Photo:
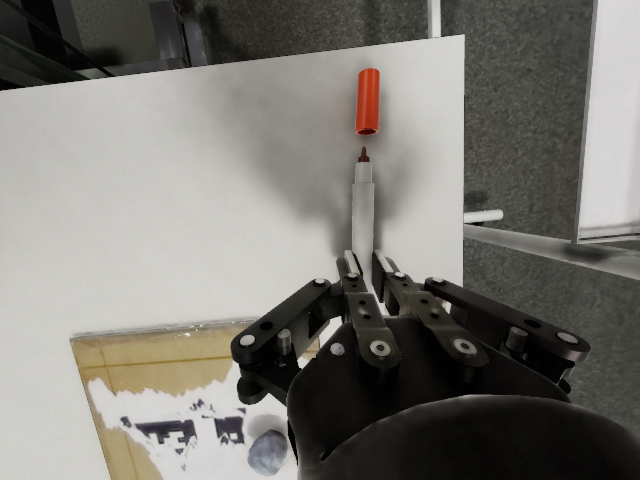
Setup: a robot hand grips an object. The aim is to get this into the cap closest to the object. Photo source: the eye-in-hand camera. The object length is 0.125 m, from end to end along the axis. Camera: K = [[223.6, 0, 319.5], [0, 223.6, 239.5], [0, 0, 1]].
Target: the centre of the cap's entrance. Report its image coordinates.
(366, 132)
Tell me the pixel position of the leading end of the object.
(363, 145)
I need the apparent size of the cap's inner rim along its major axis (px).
18 px
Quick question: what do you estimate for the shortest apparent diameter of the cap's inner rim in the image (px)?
5 px
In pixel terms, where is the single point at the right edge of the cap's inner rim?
(375, 131)
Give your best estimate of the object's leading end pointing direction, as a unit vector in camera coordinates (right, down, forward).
[-0.01, -0.99, -0.12]
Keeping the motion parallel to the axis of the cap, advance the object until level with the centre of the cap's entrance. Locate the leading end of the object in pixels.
(364, 132)
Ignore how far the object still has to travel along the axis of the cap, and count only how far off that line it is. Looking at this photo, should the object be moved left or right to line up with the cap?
It should be moved right.
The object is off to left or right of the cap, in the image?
Left
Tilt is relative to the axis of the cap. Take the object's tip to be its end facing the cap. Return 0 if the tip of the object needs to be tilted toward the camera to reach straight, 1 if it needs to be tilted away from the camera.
0
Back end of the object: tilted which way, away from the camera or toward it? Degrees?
Toward the camera, 3°
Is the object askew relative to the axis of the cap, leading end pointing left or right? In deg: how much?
left, 1 degree
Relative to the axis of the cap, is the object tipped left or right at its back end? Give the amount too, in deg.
right, 1 degree
